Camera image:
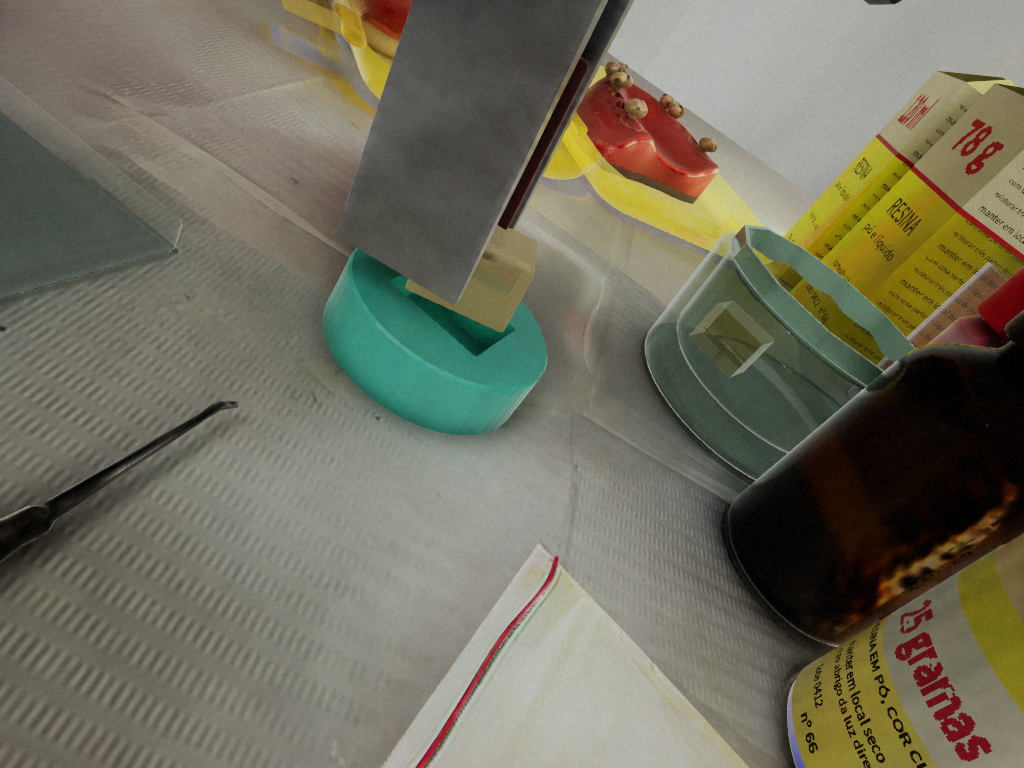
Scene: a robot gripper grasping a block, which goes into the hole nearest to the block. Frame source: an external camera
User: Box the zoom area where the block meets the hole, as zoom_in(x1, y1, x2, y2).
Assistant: zoom_in(300, 170, 580, 450)
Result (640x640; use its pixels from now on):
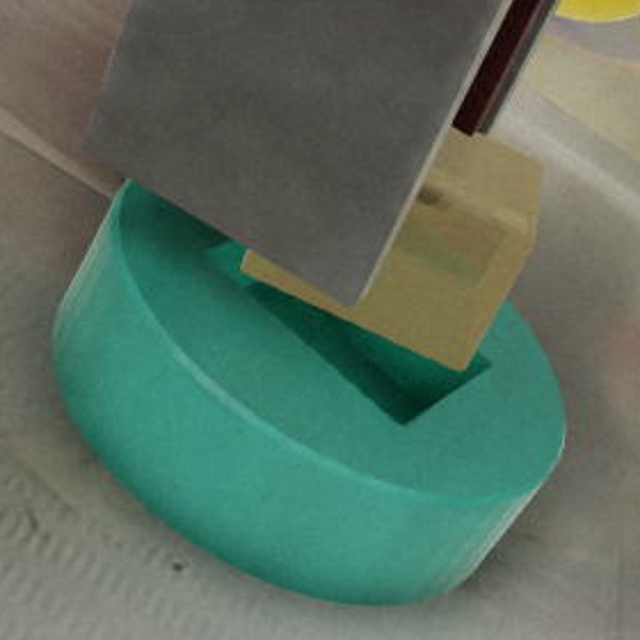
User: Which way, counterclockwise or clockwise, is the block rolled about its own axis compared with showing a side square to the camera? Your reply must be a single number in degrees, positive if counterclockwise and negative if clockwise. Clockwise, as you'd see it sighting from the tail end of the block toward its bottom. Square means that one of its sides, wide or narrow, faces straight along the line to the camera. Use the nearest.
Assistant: +4
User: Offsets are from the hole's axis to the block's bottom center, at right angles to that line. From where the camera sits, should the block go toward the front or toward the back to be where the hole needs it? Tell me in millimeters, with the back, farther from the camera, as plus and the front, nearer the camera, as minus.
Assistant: +1 mm
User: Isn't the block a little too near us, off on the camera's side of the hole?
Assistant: Yes
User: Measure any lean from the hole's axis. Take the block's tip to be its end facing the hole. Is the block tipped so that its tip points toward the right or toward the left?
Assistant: Its tip points toward the right.
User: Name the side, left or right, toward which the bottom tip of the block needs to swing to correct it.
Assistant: left
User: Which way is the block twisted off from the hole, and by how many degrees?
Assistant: Counterclockwise, 23°
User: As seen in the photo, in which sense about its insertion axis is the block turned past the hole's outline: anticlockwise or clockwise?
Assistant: anticlockwise
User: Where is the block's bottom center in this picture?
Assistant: [364, 281]
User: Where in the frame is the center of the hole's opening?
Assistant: [354, 311]
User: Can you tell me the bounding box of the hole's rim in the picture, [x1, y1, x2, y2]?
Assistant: [202, 208, 493, 426]
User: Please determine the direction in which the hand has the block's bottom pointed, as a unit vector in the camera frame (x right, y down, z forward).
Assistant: [-0.44, 0.73, 0.52]
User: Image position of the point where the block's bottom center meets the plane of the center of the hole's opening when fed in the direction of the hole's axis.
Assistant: [345, 311]
